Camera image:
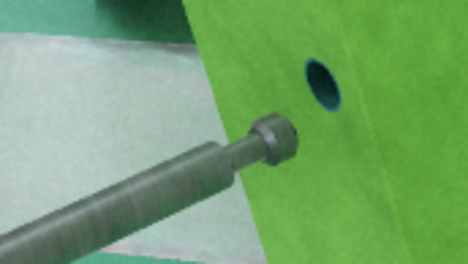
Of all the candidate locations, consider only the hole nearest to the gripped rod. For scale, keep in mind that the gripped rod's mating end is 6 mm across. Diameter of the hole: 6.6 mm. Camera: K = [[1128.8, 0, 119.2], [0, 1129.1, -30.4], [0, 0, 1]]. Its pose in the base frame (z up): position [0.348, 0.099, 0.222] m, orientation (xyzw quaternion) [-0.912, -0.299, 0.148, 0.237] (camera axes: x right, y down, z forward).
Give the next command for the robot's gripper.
Swing the gripped rod's back end 5 degrees away from the viewer, pivoting on its leading end. Move the gripped rod 3 mm toward the top of the picture. Then push it straight in.
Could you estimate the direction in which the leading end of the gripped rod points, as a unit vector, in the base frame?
[0.34, 0.89, -0.31]
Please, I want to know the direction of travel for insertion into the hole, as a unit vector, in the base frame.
[0.35, 0.91, -0.22]
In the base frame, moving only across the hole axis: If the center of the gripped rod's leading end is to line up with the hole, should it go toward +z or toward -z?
+z
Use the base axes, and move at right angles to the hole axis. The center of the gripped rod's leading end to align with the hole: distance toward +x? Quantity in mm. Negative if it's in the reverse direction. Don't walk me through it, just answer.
-3
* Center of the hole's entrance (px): x=322, y=85
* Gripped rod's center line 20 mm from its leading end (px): x=150, y=196
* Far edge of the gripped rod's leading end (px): x=276, y=137
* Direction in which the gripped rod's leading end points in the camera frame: [0.85, -0.30, 0.43]
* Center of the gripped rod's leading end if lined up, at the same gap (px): x=276, y=108
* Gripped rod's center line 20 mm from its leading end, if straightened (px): x=147, y=203
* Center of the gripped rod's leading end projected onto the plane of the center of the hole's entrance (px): x=333, y=109
